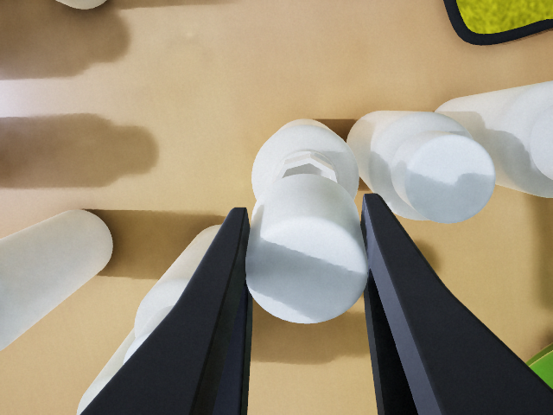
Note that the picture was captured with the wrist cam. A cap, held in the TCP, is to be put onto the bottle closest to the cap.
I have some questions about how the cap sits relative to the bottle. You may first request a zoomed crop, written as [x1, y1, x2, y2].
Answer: [200, 120, 370, 290]
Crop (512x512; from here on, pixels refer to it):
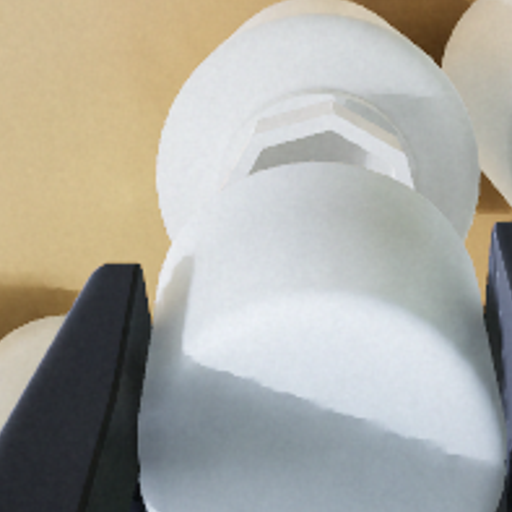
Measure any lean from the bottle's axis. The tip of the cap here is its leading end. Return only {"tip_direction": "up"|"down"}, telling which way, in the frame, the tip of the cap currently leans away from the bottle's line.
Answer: {"tip_direction": "up"}
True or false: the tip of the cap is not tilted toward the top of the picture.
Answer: False
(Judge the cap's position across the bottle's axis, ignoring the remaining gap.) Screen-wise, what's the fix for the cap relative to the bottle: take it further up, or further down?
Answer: Take it further up on the screen.
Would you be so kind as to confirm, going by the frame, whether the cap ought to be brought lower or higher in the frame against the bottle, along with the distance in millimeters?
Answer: Higher, 3.0 mm
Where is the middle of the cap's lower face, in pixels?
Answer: (317, 309)
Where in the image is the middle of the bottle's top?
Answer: (319, 220)
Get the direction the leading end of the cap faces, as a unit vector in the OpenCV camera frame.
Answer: [0.04, -0.43, 0.90]
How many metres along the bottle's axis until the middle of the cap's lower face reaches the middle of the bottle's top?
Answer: Unclear when looking along the axis: probably 0.0200 to 0.0360 m. A side view would settle it.
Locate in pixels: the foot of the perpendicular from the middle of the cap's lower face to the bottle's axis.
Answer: (320, 272)
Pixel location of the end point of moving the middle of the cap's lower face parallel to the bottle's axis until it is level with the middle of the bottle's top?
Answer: (316, 251)
